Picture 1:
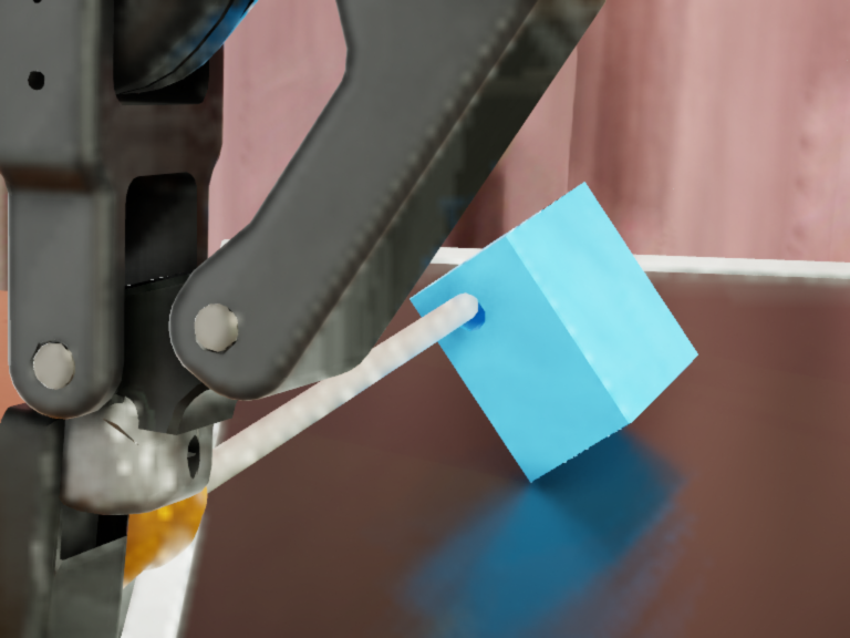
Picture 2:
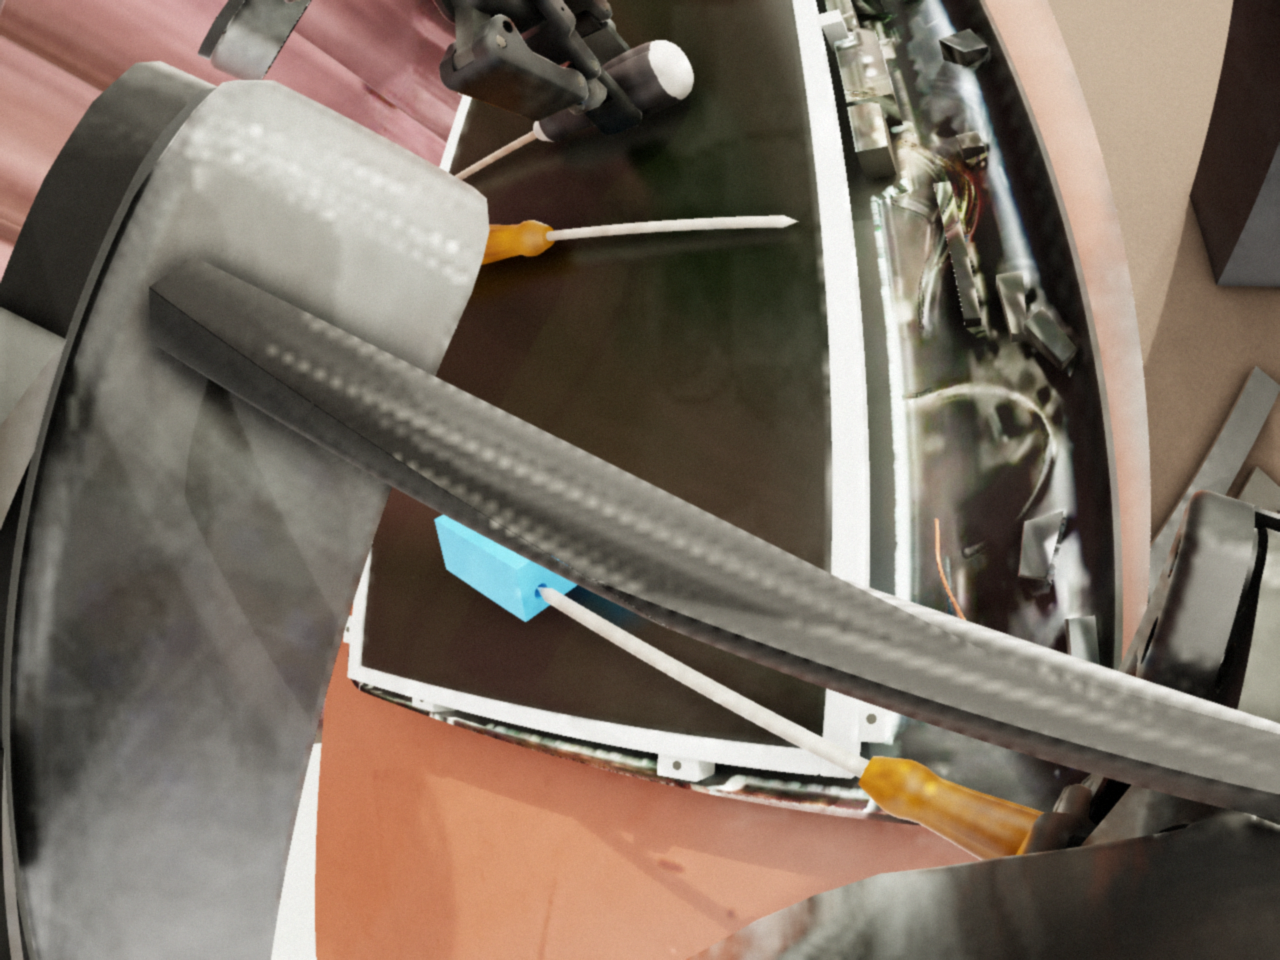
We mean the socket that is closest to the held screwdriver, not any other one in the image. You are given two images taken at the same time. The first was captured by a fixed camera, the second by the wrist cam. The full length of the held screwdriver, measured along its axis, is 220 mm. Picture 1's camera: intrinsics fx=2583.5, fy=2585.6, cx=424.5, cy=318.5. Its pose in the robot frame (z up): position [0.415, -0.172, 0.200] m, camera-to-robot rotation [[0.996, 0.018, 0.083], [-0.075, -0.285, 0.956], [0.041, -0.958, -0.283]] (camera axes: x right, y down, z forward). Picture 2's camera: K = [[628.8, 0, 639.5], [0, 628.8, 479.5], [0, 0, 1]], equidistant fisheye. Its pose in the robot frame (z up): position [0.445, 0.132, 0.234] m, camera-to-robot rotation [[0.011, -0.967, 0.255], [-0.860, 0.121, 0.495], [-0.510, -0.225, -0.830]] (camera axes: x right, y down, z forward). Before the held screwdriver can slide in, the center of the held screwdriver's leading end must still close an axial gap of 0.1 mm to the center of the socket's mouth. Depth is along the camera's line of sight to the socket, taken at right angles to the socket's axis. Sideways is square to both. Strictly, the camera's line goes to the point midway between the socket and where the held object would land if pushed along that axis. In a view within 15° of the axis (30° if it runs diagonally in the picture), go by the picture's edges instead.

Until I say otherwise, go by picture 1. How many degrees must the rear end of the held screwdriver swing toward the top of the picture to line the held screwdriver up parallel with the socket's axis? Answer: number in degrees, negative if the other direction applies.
-1.2
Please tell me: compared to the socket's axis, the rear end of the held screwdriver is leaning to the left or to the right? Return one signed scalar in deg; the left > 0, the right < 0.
0.5
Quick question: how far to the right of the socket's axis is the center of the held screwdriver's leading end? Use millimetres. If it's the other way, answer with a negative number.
1
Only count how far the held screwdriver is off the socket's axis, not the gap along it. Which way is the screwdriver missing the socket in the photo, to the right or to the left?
It's missing it to the right.
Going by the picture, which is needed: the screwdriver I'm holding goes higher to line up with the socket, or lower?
lower
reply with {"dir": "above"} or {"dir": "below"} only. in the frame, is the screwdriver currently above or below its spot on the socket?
{"dir": "above"}
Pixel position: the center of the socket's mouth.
(470, 315)
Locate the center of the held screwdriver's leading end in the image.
(477, 298)
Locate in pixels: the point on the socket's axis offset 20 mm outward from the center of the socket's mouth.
(430, 344)
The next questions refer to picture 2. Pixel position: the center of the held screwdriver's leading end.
(536, 587)
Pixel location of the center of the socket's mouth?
(540, 591)
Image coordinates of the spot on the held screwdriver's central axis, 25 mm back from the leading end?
(590, 619)
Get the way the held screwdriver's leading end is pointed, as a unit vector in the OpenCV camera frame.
[-0.76, -0.30, 0.57]
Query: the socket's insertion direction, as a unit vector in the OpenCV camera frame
[-0.77, -0.30, 0.56]
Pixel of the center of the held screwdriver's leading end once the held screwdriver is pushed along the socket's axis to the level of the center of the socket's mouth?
(535, 586)
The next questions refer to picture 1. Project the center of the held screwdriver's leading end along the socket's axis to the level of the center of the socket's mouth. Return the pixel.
(477, 298)
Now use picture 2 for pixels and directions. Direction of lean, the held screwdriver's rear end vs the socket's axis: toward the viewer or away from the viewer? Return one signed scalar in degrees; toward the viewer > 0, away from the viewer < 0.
1.0
